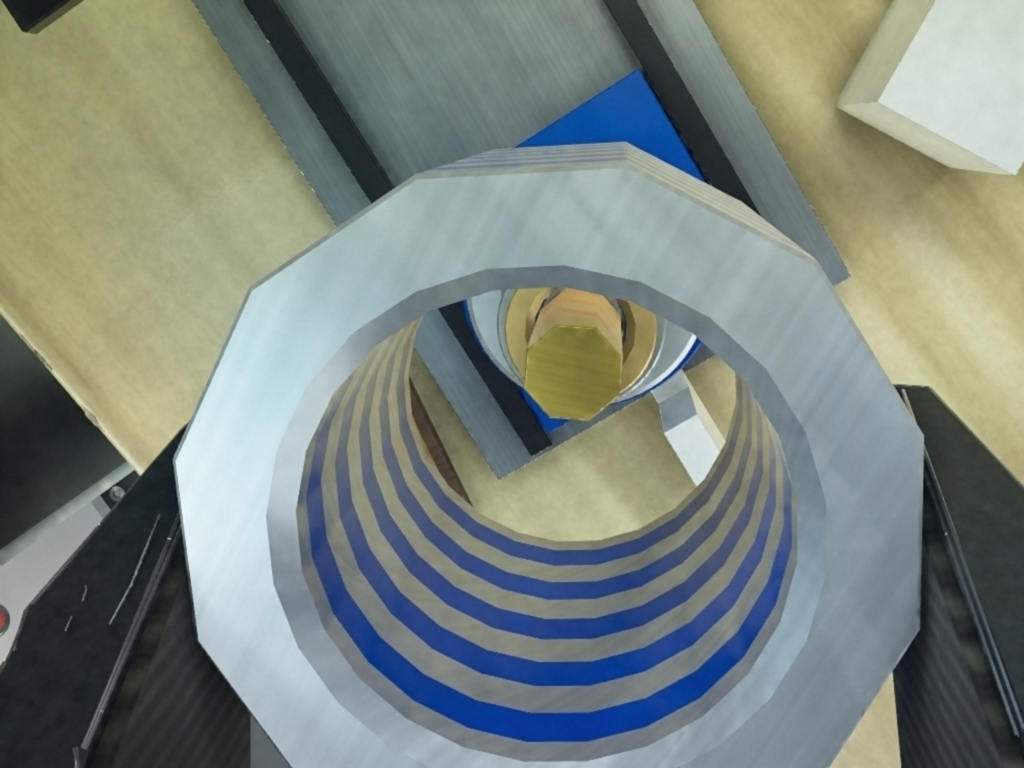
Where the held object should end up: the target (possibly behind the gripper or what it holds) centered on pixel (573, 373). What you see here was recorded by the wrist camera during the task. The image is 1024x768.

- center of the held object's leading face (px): [571, 383]
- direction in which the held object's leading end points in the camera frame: [0.09, -0.23, 0.97]
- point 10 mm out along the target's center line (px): [570, 392]
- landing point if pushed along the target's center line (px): [577, 341]
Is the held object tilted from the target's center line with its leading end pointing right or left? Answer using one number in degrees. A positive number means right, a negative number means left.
1
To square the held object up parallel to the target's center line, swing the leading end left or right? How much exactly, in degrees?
1° left
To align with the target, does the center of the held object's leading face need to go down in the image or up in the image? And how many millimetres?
3.9 mm down
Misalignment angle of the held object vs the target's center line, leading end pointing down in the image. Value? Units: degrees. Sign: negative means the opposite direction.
-1
